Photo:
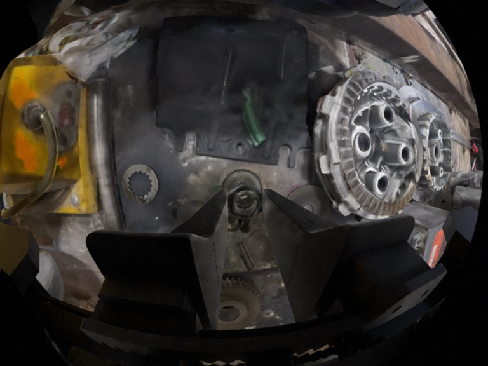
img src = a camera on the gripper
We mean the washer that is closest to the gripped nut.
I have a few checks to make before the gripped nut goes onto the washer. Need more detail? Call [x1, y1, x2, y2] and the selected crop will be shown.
[180, 140, 290, 250]
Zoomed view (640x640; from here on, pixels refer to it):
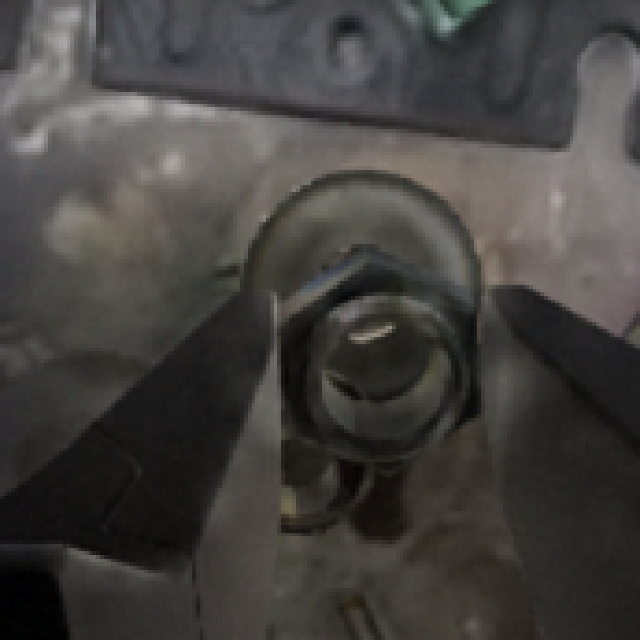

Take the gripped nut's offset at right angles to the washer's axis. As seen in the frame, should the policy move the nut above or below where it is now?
Above

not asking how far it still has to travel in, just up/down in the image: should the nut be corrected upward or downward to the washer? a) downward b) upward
b

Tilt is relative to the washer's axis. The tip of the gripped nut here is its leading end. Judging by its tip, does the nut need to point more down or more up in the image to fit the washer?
down

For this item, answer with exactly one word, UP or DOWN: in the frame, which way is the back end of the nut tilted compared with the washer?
DOWN

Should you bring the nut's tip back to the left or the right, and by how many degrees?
The left, 5°

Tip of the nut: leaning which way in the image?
Right

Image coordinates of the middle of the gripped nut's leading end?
(375,349)

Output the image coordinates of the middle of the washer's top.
(363,293)

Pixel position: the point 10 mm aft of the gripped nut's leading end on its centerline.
(383,384)

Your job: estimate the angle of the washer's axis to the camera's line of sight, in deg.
14°

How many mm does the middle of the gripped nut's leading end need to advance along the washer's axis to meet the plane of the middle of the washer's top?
Hard to tell from nearly end-on: about 5 to 20 mm. A look from the side would help.

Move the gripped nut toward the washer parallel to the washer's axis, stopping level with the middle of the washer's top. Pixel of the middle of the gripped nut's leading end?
(352,320)
